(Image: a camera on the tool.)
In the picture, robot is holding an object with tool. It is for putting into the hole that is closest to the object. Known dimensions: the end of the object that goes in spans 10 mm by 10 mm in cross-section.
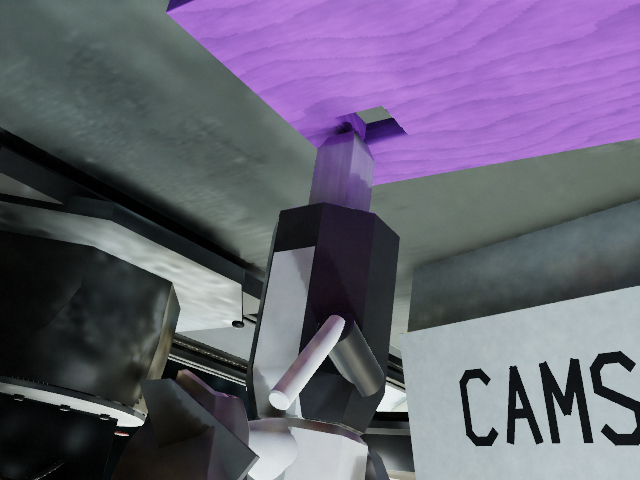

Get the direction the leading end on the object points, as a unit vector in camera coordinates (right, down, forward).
[0.14, -0.89, 0.43]
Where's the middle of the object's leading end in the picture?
(348, 141)
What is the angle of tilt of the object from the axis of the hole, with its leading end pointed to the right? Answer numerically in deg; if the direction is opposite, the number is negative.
-1
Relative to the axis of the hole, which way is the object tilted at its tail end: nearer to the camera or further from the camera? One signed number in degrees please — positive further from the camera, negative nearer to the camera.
-2
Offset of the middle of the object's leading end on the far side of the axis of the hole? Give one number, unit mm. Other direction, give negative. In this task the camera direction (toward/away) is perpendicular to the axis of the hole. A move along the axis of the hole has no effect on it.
+4
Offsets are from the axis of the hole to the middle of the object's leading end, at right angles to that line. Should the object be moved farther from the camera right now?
No
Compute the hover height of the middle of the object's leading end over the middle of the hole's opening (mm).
3
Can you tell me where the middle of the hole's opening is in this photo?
(372, 126)
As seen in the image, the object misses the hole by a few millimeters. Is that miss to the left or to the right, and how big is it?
To the left, 5 mm
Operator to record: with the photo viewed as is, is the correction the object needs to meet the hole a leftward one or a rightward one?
Rightward
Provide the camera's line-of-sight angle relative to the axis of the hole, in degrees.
57
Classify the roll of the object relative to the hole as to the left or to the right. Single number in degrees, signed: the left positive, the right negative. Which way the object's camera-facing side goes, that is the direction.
-1
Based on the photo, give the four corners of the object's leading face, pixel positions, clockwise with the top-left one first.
(324, 136), (354, 128), (372, 147), (342, 154)
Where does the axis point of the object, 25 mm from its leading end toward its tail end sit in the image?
(334, 237)
